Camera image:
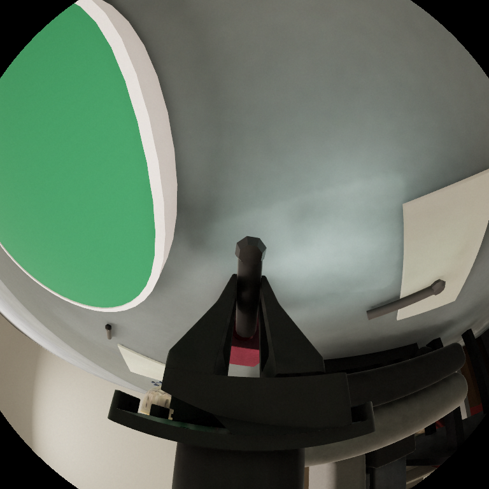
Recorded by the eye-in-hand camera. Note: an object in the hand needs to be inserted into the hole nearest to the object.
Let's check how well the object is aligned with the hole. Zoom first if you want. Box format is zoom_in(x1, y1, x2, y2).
zoom_in(220, 270, 320, 370)
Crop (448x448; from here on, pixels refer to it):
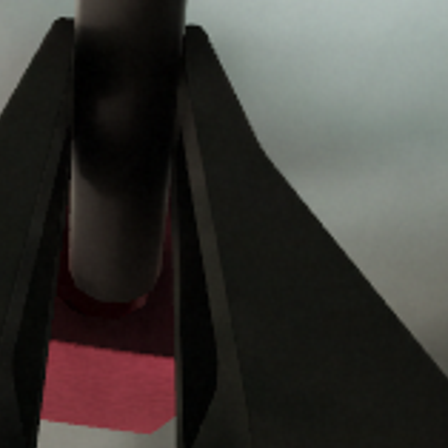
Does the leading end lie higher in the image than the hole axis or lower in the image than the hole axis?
lower
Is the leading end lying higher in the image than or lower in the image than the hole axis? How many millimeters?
lower, 1.9 mm
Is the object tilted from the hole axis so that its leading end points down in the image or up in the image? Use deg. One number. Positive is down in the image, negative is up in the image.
20
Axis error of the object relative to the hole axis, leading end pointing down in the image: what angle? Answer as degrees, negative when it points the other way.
20
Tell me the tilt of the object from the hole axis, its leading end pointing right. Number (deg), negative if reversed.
12
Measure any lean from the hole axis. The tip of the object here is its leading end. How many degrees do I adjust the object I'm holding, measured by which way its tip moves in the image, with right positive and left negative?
-12°
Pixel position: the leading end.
(114, 270)
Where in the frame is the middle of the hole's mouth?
(100, 268)
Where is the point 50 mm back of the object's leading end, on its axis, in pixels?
(132, 29)
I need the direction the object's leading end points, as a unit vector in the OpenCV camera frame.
[-0.05, 0.93, 0.37]
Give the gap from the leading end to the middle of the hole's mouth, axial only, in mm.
3.5 mm
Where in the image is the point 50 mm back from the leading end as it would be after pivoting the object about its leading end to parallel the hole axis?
(219, 119)
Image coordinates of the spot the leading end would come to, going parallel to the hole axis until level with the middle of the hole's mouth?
(109, 278)
